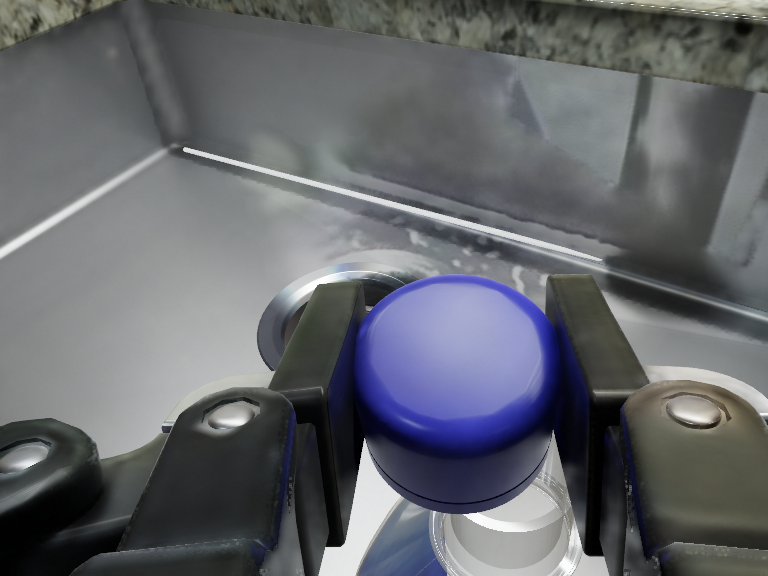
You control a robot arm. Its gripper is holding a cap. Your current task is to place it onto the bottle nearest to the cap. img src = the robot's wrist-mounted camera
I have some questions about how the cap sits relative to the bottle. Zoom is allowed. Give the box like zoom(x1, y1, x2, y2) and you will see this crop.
zoom(220, 116, 680, 576)
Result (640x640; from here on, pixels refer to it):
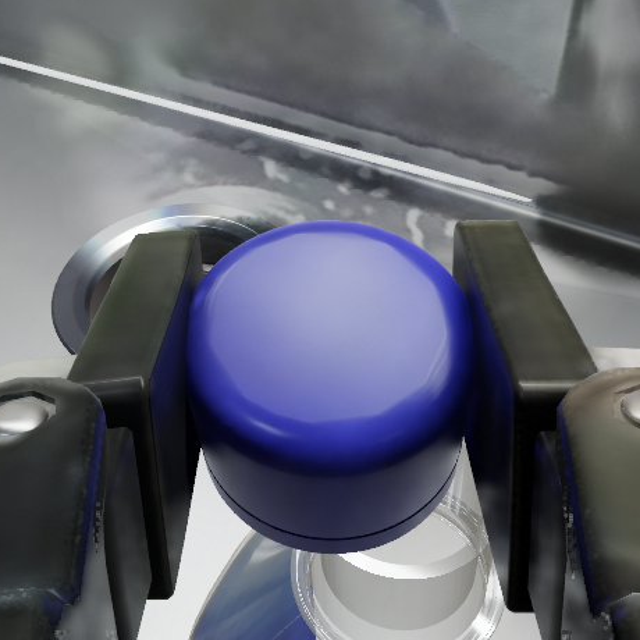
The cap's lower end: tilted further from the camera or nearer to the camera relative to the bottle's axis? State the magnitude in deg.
8° further
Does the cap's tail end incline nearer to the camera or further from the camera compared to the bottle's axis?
Nearer
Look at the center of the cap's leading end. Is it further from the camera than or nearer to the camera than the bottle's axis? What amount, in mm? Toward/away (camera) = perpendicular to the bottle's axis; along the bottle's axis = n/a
2.7 mm nearer
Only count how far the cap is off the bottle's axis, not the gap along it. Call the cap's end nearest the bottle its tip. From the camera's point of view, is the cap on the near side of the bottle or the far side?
The near side.
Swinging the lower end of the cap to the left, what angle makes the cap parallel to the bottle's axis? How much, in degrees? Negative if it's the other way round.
-1
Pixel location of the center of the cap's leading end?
(329, 429)
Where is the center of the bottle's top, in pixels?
(401, 487)
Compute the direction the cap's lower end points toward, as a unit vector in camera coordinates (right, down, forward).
[0.10, 0.65, 0.75]
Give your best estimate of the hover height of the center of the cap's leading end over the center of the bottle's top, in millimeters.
15.5
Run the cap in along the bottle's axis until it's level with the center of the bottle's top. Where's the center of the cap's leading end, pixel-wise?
(332, 502)
